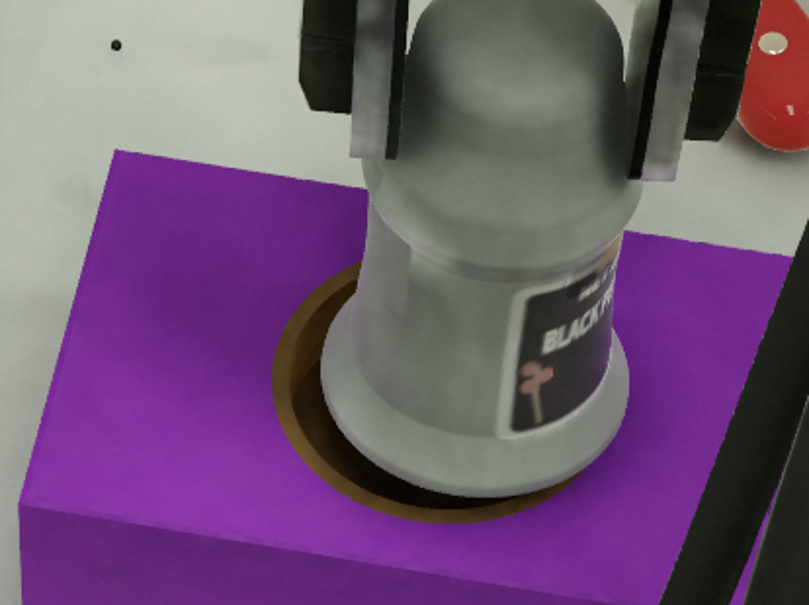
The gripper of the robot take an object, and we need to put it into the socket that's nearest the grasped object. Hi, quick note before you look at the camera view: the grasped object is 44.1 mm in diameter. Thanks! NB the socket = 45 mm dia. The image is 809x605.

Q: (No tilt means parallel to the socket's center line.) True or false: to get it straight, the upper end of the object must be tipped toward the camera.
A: True

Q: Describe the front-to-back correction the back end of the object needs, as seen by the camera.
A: Leaning toward the camera

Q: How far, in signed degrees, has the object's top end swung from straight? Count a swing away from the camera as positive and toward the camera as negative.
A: +4.9°

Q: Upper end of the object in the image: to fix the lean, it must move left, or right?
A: left

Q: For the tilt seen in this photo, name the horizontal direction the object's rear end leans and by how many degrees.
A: Right, 1.6°

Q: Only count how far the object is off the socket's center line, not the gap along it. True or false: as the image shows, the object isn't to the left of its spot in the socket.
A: True

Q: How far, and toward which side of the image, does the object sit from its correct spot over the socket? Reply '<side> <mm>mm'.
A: right 4mm

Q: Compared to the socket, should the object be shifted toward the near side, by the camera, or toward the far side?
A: Toward the far side, 3 mm.

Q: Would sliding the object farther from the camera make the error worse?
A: No

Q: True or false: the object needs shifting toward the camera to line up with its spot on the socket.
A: False
